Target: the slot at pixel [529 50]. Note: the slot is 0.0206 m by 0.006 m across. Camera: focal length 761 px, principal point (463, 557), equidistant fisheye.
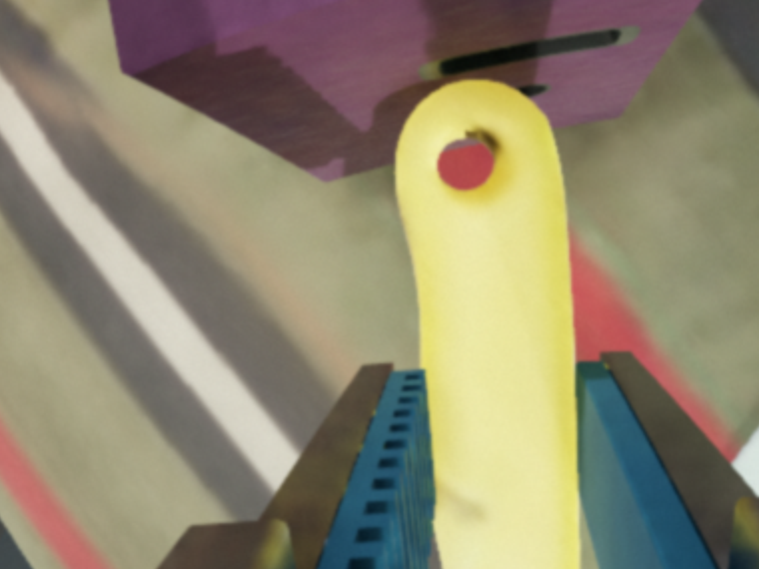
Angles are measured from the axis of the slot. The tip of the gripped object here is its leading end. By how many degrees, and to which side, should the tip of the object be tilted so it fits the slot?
7.5° to the left
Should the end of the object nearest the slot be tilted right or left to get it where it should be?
left
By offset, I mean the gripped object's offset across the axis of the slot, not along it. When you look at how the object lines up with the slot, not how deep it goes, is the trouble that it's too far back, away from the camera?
Yes
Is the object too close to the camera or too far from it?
Too far
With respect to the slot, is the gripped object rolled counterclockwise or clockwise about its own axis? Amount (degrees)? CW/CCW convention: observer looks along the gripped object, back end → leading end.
0.3 deg counterclockwise
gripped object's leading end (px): (469, 81)
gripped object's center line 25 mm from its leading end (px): (490, 290)
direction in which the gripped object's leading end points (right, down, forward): [-0.10, -0.94, -0.33]
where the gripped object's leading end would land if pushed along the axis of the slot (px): (466, 70)
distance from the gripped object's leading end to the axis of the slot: 7.7 mm
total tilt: 7.5 deg
